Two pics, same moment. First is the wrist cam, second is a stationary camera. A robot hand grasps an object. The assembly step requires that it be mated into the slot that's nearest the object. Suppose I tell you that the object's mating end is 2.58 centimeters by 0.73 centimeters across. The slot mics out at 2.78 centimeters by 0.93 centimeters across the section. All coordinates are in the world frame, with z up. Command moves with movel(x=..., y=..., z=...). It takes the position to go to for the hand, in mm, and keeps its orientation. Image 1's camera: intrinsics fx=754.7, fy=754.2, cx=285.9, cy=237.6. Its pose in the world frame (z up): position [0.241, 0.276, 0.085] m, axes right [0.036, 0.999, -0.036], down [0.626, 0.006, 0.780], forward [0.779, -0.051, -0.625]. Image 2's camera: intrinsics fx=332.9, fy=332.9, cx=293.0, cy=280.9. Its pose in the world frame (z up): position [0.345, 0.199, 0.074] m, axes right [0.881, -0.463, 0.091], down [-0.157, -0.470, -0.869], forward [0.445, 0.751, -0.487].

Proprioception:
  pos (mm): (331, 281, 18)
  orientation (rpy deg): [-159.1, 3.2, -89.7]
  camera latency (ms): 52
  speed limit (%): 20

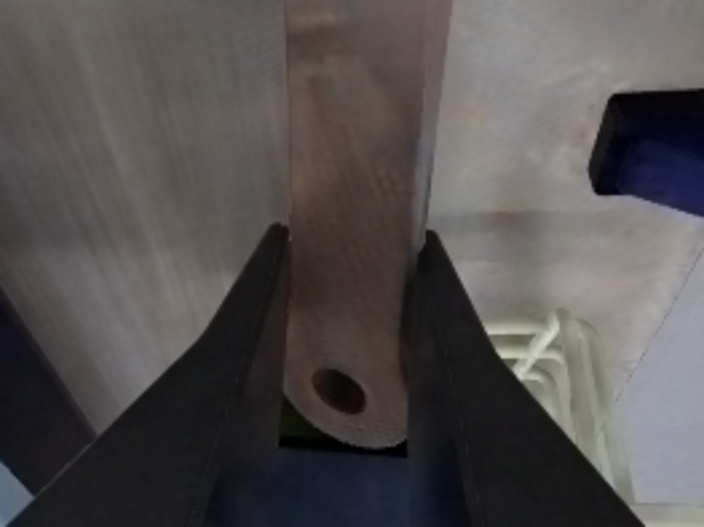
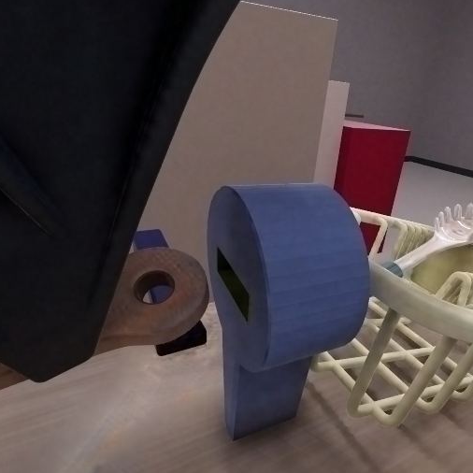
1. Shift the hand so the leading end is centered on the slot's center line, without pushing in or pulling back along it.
movel(x=331, y=281, z=15)
